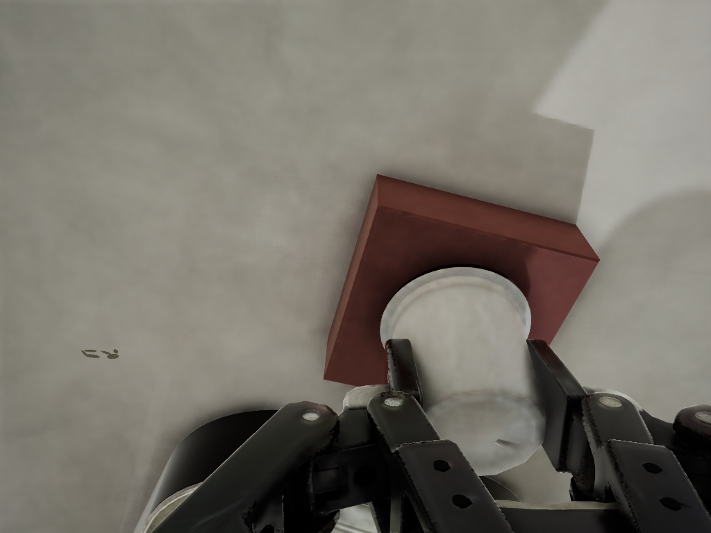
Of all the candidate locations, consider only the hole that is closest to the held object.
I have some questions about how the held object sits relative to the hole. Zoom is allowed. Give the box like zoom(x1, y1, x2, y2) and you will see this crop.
zoom(320, 140, 600, 420)
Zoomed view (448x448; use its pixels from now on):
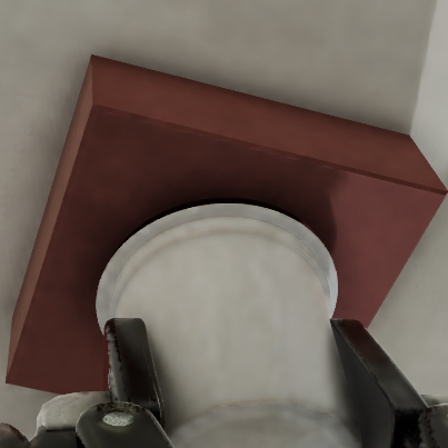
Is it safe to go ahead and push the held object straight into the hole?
No. Move the held object 4.1 mm further from the camera. Then push it straight in.
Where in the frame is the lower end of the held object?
(214, 298)
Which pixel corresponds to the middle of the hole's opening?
(216, 296)
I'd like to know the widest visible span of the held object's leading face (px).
241 px
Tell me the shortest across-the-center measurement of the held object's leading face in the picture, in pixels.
182 px
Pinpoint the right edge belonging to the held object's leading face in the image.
(335, 275)
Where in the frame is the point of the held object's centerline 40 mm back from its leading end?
(247, 447)
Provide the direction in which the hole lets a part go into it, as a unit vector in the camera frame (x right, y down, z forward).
[0.02, -0.53, 0.85]
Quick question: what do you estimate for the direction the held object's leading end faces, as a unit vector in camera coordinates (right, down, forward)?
[0.01, -0.56, 0.83]
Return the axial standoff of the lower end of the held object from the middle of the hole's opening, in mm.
5.6 mm
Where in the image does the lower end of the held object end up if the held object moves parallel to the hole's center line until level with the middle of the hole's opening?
(211, 282)
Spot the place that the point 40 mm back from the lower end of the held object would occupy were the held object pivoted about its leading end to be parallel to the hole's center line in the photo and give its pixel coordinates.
(245, 442)
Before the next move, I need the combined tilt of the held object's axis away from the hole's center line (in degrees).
2°
